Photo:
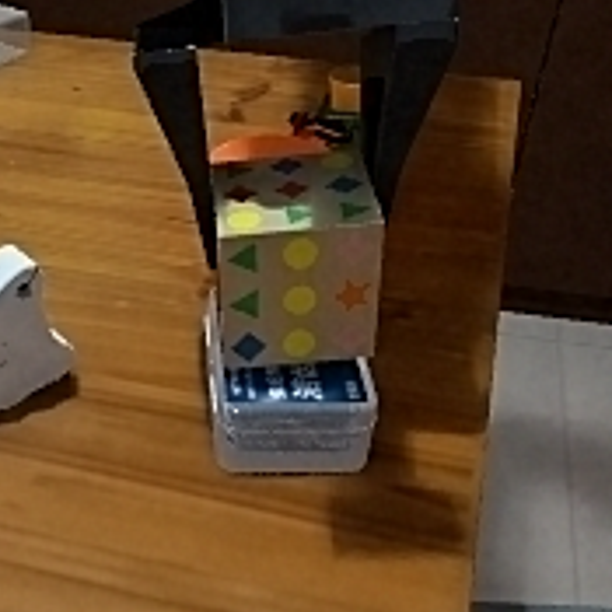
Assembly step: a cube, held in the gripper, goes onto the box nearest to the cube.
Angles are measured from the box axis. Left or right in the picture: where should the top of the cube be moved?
Right
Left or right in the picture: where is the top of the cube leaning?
Left
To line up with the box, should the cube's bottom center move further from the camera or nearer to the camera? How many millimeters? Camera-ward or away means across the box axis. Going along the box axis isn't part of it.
Can't tell exactly from this view: somewhere between 3 mm nearer and 8 mm further. I'd look again from closer, or from another side.
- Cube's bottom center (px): (290, 322)
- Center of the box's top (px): (287, 341)
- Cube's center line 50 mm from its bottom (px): (291, 203)
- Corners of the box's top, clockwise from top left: (207, 282), (344, 281), (382, 409), (221, 410)
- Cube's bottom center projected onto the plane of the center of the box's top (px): (288, 340)
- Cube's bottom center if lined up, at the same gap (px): (289, 322)
